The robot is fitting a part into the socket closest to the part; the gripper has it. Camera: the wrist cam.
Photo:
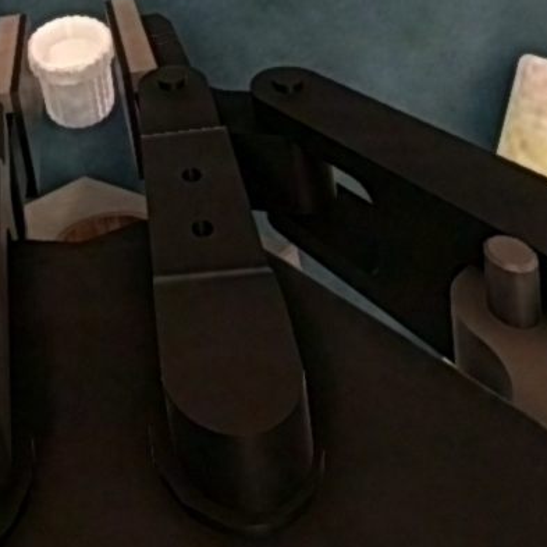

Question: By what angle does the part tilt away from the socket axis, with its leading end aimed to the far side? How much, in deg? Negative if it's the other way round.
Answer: 27
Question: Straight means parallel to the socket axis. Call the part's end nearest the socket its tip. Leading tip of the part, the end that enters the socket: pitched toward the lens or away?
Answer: Away
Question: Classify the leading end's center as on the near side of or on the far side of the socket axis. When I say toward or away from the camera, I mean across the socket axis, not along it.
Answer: far side
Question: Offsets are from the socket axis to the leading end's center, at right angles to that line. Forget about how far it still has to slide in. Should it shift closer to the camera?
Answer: Yes
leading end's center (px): (80, 103)
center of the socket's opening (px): (107, 238)
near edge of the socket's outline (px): (112, 262)
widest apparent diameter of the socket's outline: 96 px
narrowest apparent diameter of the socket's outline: 46 px
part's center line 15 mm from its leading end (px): (70, 50)
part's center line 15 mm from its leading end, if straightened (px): (68, 37)
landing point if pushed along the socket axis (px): (104, 231)
